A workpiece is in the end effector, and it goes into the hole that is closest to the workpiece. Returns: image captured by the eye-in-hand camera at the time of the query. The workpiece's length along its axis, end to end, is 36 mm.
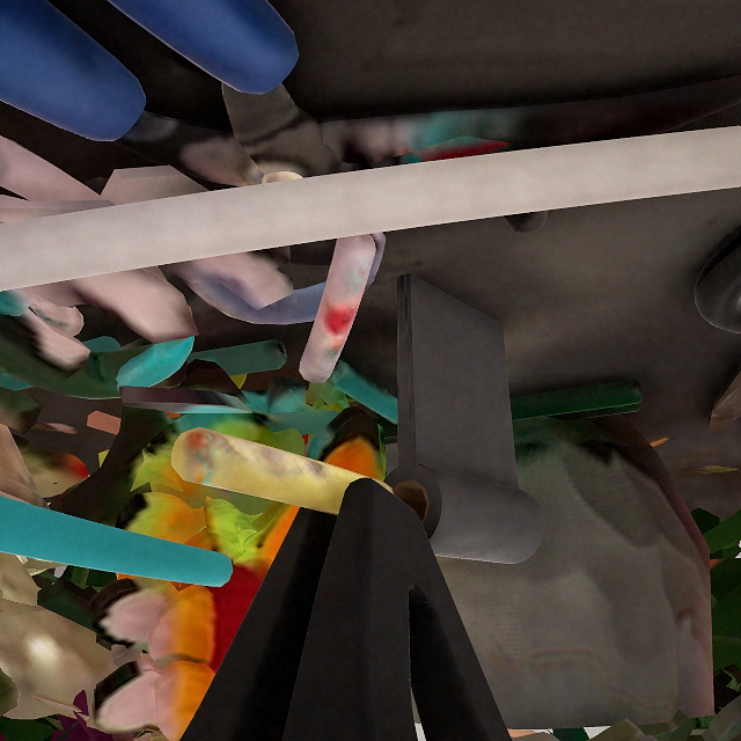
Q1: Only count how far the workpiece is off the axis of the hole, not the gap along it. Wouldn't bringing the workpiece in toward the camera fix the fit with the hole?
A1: No

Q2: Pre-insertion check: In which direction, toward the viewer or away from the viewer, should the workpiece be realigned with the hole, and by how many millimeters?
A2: Away from the viewer, 2 mm

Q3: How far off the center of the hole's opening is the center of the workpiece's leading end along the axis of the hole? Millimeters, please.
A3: 7 mm

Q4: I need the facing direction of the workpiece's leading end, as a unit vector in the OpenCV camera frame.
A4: [0.67, 0.30, 0.67]

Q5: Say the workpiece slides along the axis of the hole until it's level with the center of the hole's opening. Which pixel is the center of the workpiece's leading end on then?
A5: x=415, y=510

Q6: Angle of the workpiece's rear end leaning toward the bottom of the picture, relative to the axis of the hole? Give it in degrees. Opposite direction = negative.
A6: -3

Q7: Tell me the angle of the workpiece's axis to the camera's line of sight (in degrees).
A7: 43

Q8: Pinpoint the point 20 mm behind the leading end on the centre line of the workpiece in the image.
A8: x=284, y=478

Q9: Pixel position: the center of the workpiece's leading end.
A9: x=386, y=505

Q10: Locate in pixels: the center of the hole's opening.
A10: x=407, y=506

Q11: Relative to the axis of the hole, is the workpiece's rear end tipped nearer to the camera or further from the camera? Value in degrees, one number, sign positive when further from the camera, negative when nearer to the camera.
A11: 1
